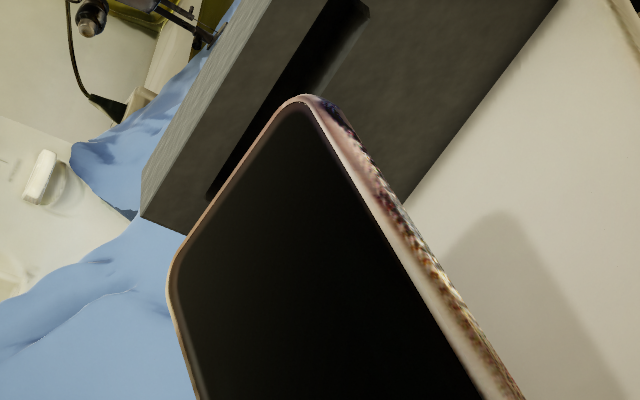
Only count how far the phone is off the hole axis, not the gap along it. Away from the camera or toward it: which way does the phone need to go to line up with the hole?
toward

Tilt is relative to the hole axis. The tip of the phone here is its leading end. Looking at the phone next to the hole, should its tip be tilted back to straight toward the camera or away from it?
Its tip should be tilted back away from the camera.

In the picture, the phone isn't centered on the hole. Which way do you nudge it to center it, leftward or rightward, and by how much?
Rightward, 22.2 mm

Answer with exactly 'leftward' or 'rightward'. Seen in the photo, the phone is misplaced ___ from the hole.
leftward

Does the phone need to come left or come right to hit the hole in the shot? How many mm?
Right, 22.2 mm

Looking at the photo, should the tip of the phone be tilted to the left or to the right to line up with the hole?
To the right.
